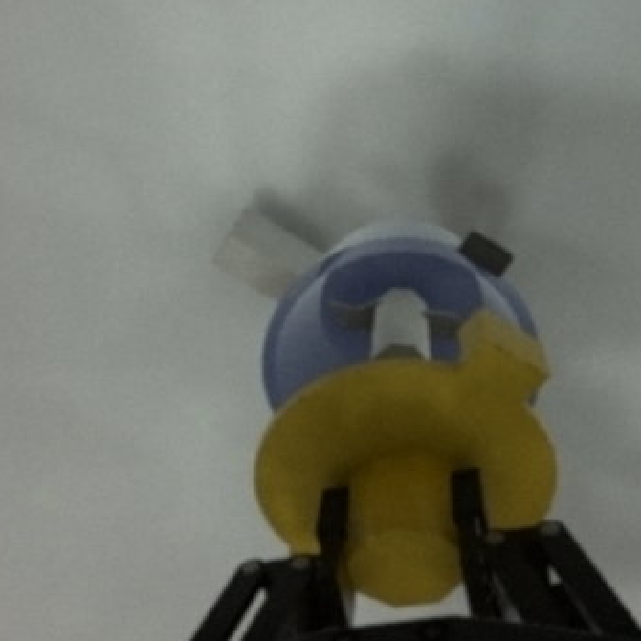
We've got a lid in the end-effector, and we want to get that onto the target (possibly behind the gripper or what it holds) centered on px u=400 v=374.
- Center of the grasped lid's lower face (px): x=403, y=452
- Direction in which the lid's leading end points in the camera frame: [0.03, -0.62, 0.78]
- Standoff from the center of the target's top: 11 mm
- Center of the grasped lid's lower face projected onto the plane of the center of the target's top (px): x=403, y=431
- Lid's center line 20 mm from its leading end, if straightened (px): x=402, y=498
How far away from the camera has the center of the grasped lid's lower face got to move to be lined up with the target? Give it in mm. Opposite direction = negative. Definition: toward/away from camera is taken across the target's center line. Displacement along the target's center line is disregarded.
-16
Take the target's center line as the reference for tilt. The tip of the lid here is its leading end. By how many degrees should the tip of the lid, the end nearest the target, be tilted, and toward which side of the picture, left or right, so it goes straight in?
2° to the right
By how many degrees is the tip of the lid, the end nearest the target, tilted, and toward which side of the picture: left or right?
2° to the left
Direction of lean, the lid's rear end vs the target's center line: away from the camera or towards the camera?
Away
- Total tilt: 12°
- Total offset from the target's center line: 16 mm
